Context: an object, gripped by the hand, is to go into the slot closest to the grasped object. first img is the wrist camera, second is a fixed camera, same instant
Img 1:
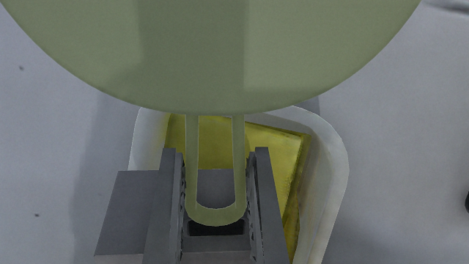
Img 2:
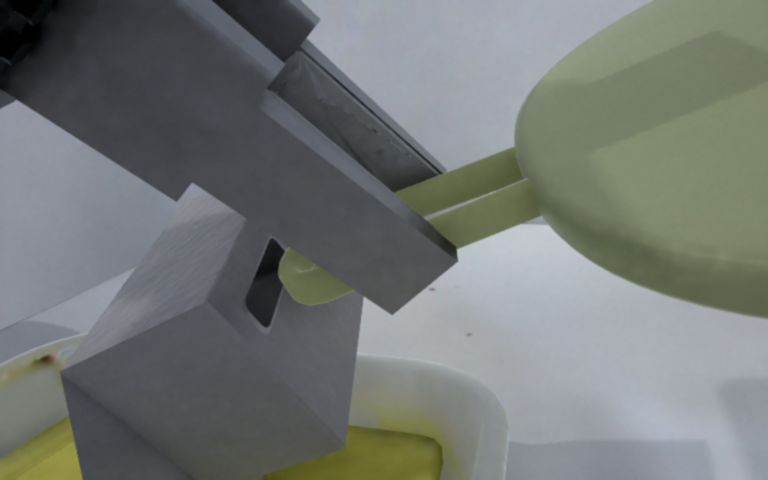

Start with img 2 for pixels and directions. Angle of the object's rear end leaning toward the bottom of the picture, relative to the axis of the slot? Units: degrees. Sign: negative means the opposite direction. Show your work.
Leading end at (285, 273)
50 mm back along its center line: (512, 183)
If it were straight, that would be at (506, 169)
The difference has a component of 15.8 px toward the bottom of the picture
At about 5.43 px/mm, that's 15.8 / 5.43 = 2.9 mm
Its rear end leans asin(2.9 / 50) = 3° that way, so its leading end points toward the top of the picture
So: 3

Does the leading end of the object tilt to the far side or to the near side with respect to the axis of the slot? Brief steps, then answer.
If it were straight, the object would be seen about 61° from end-on
It's seen about 63° from end-on
Its rear end leans 63 - 61 = 2° to the far side, so its leading end points to the near side
So: Near side

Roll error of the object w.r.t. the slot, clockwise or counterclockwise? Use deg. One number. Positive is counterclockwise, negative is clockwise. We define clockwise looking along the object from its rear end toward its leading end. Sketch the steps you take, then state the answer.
Across its leading end, its midline runs from (276, 260) to (293, 285)
Matched to the slot, that would run from (276, 261) to (294, 285)
So it's rolled about 1° clockwise
So: -1
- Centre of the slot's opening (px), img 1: (216, 227)
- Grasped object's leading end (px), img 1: (216, 221)
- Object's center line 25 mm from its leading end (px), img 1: (215, 174)
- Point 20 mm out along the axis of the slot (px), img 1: (216, 195)
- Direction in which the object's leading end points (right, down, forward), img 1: [-0.02, 0.82, 0.57]
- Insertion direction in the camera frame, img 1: [-0.04, 0.78, 0.63]
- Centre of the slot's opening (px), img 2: (269, 279)
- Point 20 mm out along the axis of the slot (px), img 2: (348, 242)
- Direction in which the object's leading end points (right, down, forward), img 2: [-0.90, 0.35, 0.27]
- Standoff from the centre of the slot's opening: 3.9 mm
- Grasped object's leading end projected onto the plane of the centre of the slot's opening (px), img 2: (270, 280)
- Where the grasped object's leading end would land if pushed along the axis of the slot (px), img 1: (216, 226)
